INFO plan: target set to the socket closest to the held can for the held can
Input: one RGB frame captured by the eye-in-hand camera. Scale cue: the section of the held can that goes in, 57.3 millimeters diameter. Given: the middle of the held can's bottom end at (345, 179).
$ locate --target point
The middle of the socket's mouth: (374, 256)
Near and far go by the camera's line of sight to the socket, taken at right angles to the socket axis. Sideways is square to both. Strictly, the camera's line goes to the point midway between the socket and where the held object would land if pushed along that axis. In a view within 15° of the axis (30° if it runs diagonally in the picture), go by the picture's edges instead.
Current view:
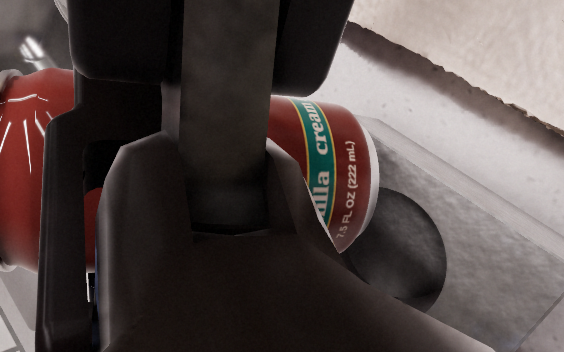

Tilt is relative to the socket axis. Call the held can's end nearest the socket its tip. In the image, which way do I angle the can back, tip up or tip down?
Tip up

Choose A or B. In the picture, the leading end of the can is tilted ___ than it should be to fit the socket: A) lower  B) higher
A

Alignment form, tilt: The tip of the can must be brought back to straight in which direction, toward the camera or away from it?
The tip must be brought back 32° away from the camera.

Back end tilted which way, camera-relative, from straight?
Away from the camera.
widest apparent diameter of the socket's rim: 144 px
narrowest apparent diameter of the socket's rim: 127 px
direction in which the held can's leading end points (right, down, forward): [0.90, 0.03, 0.44]
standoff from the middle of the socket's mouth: 15.8 mm
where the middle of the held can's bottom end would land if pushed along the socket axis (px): (361, 177)
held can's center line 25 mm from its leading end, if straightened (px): (314, 185)
